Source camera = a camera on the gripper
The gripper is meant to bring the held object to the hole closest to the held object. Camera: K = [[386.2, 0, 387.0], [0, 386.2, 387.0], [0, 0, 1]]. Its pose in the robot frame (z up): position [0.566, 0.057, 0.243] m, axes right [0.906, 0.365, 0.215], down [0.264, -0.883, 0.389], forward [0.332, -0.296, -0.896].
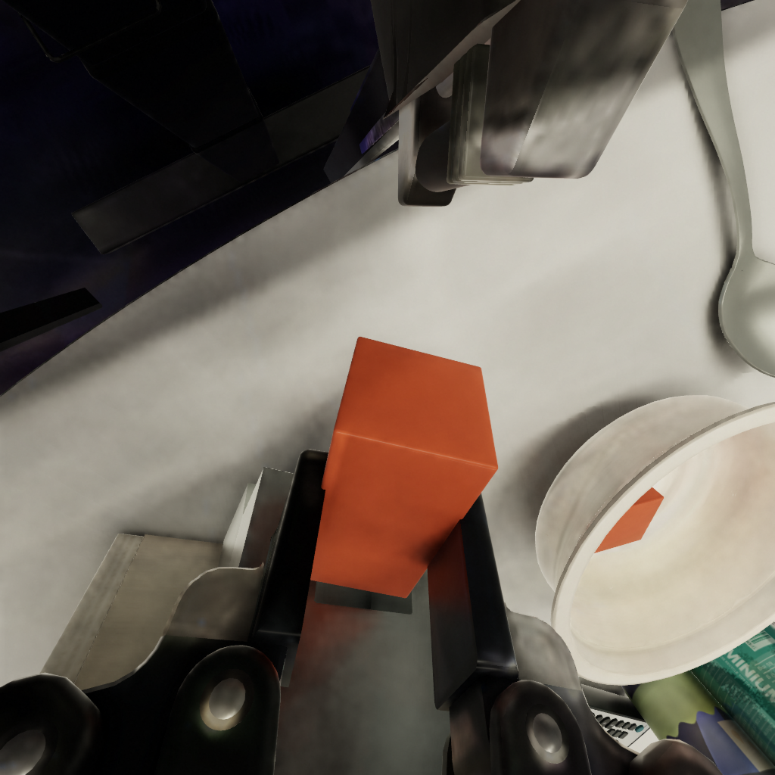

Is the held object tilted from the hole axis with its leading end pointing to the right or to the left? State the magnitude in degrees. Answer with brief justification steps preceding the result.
Leading end at (361, 537)
50 mm back along its center line: (407, 425)
If it were straight, that would be at (452, 452)
The difference has a component of 41.5 px to the left
At about 4.3 px/mm, that's 41.5 / 4.3 = 9.7 mm
Its tail end leans asin(9.7 / 50) = 11° that way, so its leading end points to the right
Answer: 11 degrees right
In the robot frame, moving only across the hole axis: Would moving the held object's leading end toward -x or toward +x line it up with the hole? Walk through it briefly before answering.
Move to the right ≈ 4.8 mm, along [1.00, -0.01, 0.03]
Move toward the bottom of the picture ≈ 1.7 mm, along [-0.03, -0.44, 0.89]
x: 4.8 × 1.0 + 1.7 × -0.03 = 4.7 mm
Answer: +x
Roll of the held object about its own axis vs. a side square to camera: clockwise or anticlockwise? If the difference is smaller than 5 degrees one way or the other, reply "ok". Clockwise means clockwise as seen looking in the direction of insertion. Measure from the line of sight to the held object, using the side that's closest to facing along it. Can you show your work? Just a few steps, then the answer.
Across its leading end, its midline runs from (313, 527) to (409, 547)
Square to the camera, that would run from (317, 517) to (407, 558)
So it's rolled about 13° anticlockwise
Answer: Anticlockwise
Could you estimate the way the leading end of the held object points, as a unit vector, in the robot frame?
[0.19, -0.92, -0.34]
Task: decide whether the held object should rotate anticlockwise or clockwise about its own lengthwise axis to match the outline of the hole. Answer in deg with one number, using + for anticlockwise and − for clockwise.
+7
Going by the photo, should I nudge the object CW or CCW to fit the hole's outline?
Nudge it 7° CCW.
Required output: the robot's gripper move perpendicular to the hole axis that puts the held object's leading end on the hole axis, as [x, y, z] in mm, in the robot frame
[4.8, -0.8, 1.7]
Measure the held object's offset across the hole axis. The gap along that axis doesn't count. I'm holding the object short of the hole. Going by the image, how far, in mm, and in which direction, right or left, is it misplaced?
4.8 mm, left
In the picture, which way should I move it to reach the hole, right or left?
right
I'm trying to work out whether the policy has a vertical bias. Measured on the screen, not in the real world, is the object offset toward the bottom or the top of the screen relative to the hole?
Top
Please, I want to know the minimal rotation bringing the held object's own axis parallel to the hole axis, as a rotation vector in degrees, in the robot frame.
[6, 5, -10]
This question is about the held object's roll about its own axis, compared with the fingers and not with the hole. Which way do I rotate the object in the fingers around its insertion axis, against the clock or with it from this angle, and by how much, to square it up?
Against the clock, 3°
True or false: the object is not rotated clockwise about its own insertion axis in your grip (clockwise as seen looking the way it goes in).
False
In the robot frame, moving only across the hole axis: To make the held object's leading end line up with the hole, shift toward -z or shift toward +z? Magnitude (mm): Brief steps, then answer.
Move to the right ≈ 4.8 mm, along [1.00, -0.01, 0.03]
Move toward the bottom of the picture ≈ 1.7 mm, along [-0.03, -0.44, 0.89]
z: 4.8 × 0.03 + 1.7 × 0.89 = 1.7 mm
Answer: 1.7 mm +z
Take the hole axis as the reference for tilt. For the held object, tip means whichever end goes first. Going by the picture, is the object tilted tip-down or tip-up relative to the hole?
tip-down
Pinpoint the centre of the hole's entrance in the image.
(367, 554)
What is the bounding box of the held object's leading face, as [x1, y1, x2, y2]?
[300, 486, 410, 599]
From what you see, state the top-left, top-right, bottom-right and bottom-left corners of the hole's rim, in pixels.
(326, 499), (408, 516), (412, 614), (313, 602)
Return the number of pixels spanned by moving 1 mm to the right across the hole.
3.0
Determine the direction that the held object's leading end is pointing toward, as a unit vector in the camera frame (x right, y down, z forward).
[-0.24, 0.73, 0.64]
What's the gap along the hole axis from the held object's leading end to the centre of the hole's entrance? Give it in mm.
7.0 mm
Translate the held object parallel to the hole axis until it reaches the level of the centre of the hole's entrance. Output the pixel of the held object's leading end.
(353, 546)
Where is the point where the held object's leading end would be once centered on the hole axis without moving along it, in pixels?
(376, 546)
